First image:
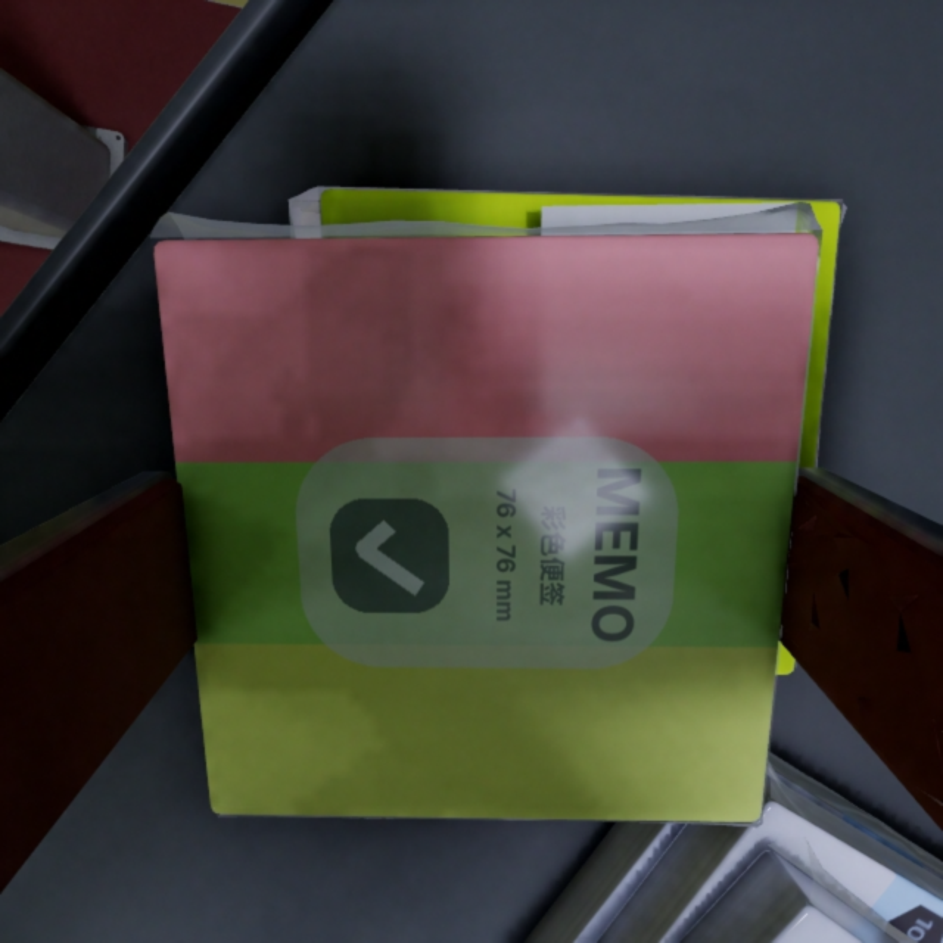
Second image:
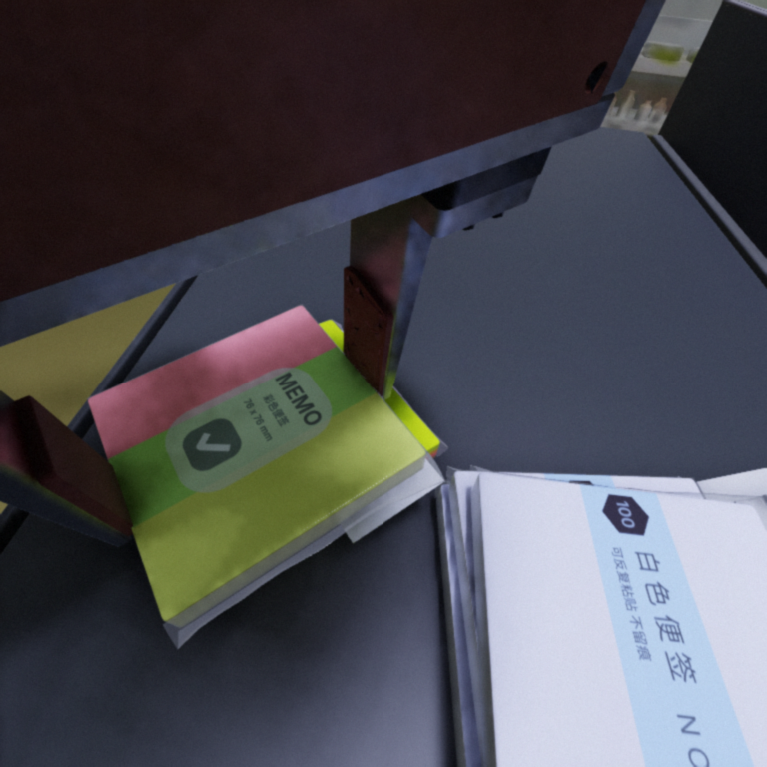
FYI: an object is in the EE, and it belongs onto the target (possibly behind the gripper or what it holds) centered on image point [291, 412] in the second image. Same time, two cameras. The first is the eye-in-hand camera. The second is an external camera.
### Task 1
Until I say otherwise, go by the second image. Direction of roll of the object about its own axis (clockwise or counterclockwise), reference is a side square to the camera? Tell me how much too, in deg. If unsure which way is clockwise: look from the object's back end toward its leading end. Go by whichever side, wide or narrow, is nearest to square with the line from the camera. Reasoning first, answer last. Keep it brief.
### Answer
Across its leading end, its midline runs from (134, 510) to (363, 385)
Square to the camera, that would run from (131, 500) to (368, 392)
So it's rolled about 5° counterclockwise
=> 5° counterclockwise
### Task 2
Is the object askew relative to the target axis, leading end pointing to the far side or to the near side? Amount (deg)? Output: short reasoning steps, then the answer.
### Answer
Leading end at (259, 442)
10 mm back along its center line: (252, 425)
If it were straight, that would be at (255, 423)
The difference has a component of 1.3 px to the near side
At about 2.6 px/mm, that's 1.3 / 2.6 = 0.5 mm
Its back end leans asin(0.5 / 10) = 3° that way, so its leading end points to the far side
=> 3° to the far side
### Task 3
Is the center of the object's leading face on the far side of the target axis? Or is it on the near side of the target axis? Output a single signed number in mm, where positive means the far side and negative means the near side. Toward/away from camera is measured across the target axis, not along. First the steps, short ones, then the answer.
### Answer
The second image: leading end at (259, 442), target at (291, 412)
The first image: leading end at (487, 537), target at (584, 458)
Let g be the gap along the axis, d the offset away from the second image's camera, and s the offset to the right in the second image
s ≈ -11.9 mm
In the second image it looks -8.1 mm out along the axis: 0.62 g + 0.78 d + 0.05 s = -8.1
In the first image it looks 16.6 mm across the axis (down is positive): -0.99 d - 0.17 s = 16.6
Solving: g = 6.4 mm, d = -14.7 mm
=> -14.7
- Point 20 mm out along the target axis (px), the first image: (630, 482)
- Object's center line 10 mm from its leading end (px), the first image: (487, 561)
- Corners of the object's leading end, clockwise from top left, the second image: (97, 406), (303, 313), (444, 482), (187, 658)
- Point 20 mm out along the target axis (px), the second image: (286, 374)
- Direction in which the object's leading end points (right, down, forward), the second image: [0.01, 0.61, 0.79]
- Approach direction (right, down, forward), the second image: [-0.08, 0.67, 0.74]
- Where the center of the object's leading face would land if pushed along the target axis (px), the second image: (262, 453)
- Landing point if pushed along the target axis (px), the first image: (482, 526)
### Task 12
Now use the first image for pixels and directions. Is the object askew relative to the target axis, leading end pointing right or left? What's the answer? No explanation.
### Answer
Right
